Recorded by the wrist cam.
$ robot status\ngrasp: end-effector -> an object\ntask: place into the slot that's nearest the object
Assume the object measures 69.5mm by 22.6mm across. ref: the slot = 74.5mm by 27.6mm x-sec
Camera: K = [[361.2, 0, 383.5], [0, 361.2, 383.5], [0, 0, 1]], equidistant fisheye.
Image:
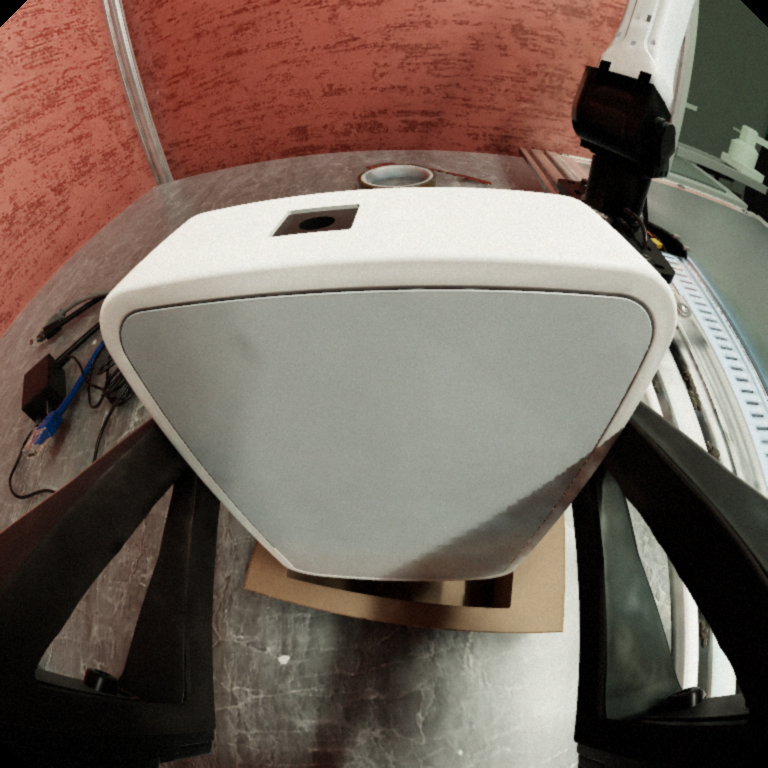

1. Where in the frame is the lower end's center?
x=399, y=549
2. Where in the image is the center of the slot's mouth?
x=402, y=558
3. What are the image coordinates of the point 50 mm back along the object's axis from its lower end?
x=392, y=472
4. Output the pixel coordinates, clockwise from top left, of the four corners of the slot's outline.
x=304, y=503, x=515, y=528, x=511, y=608, x=285, y=576
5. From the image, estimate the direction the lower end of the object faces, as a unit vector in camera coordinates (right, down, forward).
[0.07, 0.70, 0.71]
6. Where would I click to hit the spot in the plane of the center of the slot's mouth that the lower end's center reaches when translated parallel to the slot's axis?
x=399, y=551
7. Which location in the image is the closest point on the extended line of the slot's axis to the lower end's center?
x=401, y=557
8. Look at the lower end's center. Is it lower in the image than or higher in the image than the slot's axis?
higher
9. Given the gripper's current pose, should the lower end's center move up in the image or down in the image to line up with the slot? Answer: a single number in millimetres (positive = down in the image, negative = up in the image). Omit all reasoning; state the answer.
3
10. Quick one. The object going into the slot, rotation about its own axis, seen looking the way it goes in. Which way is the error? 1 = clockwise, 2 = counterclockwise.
2
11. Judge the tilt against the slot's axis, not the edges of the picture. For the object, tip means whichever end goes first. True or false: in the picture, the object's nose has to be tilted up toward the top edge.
True
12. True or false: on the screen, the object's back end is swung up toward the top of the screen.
True
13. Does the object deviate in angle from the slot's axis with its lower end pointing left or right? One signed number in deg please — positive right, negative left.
0
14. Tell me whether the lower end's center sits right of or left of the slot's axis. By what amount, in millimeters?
left, 1 mm
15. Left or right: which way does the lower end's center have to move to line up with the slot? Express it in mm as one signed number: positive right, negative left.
1
